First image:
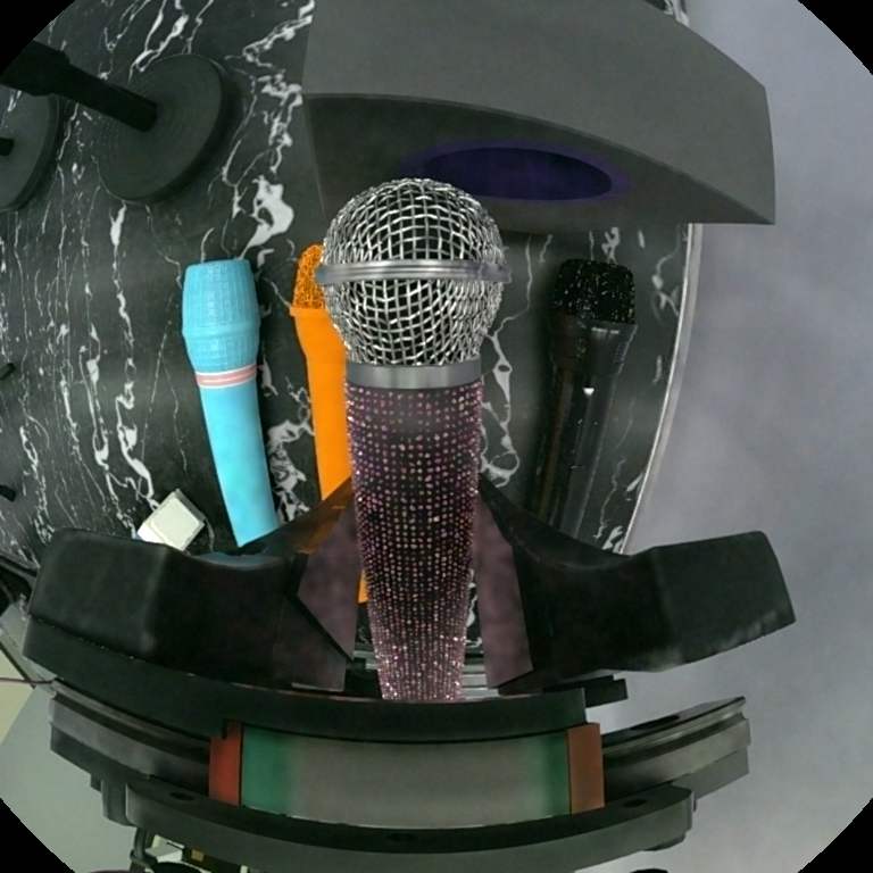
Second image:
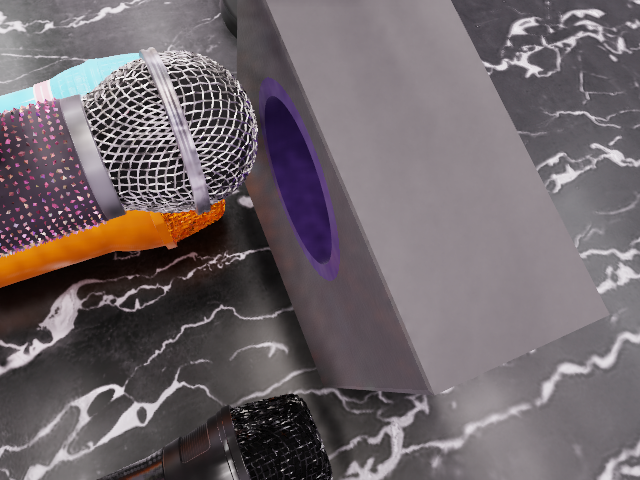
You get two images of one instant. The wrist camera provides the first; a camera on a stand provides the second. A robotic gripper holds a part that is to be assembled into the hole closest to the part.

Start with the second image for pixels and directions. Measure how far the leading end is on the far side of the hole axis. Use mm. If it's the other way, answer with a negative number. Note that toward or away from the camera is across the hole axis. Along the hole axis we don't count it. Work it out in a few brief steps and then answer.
The second image: leading end at [252, 112], hole at [295, 183]
The first image: leading end at [413, 182], hole at [515, 179]
Let g be the gap along the axis, d the offset away from the second image's camera, and s the offset downward in the second image
s ≈ -25.3 mm
In the second image it looks 6.3 mm out along the axis: 0.97 g + 0.23 d + 0.02 s = 6.3
In the first image it looks -26.7 mm across the axis (right is positive): -0.73 d + 0.68 s = -26.7
Solving: g = 3.9 mm, d = 13.0 mm
=> 13.0
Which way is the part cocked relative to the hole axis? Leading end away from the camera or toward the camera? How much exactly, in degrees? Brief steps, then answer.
If it were straight, the part would be seen about 79° from end-on
It's seen about 77° from end-on
Its rear end leans 79 - 77 = 2° toward the camera, so its leading end points away from the camera
=> Away, 2 degrees
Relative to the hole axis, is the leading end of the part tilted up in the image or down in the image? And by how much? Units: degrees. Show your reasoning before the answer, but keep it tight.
Leading end at [252, 112]
50 mm back along its center line: [96, 157]
If it were straight, that would be at [96, 156]
The difference has a component of 2.0 px down in the image
At about 3.43 px/mm, that's 2.0 / 3.43 = 0.6 mm
Its rear end leans asin(0.6 / 50) = 1° that way, so its leading end points up in the image
=> Up, 1 degree
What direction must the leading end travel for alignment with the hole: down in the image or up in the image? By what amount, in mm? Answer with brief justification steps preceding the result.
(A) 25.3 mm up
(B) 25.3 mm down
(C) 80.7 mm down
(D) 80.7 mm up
Leading end at [252, 112], hole at [295, 183]
Gap along the axis ≈ 3.9 mm
Pushed straight in, it lands at [263, 108]
Its miss has a component of 80.2 px up in the image
Scale that way ≈ 3.17 px/mm
Offset = 80.2 / 3.17 = 25.3 mm
=> B
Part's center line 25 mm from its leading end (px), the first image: [412, 270]
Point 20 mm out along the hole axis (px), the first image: [512, 245]
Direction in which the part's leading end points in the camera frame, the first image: [0.01, -0.93, -0.37]
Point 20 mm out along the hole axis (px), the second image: [234, 202]
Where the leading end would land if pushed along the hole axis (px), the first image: [413, 169]
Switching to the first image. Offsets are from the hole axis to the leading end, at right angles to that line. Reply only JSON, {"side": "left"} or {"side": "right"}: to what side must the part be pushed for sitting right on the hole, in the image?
{"side": "right"}
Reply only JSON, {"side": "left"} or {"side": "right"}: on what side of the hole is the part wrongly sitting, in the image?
{"side": "left"}
